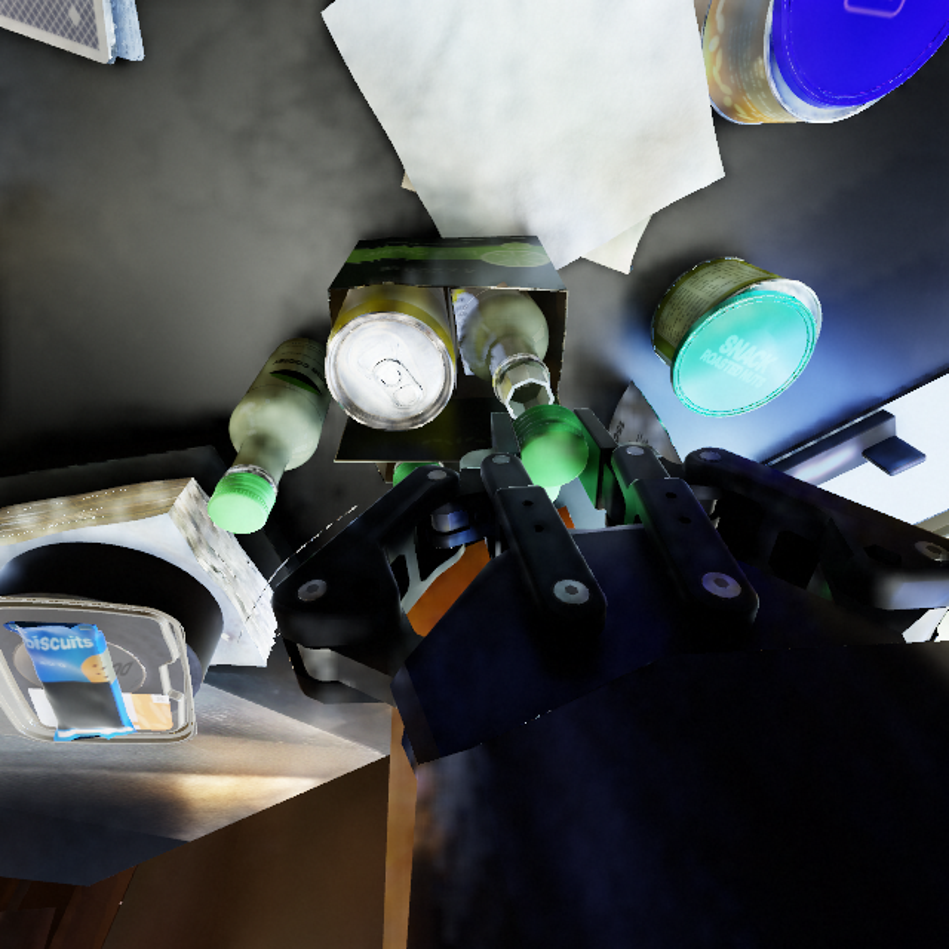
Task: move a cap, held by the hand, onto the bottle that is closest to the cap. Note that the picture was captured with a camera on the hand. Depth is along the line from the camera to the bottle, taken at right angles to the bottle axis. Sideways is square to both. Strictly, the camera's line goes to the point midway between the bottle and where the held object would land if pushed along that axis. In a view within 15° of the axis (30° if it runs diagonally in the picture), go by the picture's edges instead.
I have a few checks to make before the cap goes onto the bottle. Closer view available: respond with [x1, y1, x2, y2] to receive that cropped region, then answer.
[460, 330, 610, 480]
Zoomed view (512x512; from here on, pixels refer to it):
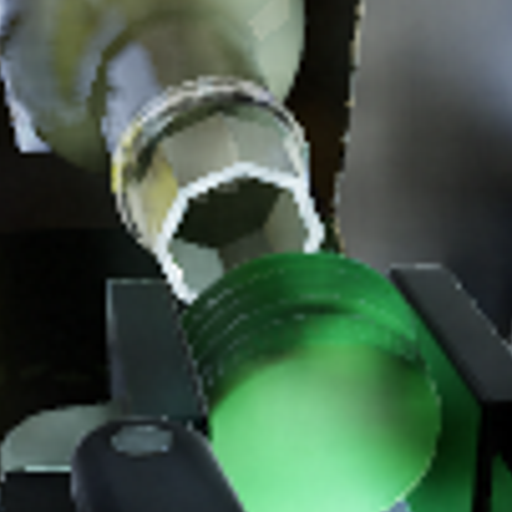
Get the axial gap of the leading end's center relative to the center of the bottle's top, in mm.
27.4
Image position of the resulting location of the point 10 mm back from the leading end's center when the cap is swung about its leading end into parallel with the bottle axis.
[308, 398]
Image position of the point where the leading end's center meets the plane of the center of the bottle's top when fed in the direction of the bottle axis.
[234, 224]
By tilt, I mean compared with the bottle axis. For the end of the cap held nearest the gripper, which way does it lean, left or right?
left
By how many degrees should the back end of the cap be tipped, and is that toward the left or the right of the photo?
4°, toward the right.
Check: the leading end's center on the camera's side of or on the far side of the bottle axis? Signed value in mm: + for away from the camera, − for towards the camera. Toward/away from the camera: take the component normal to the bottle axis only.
-2.4
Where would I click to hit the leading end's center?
[286, 345]
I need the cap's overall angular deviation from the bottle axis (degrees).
5
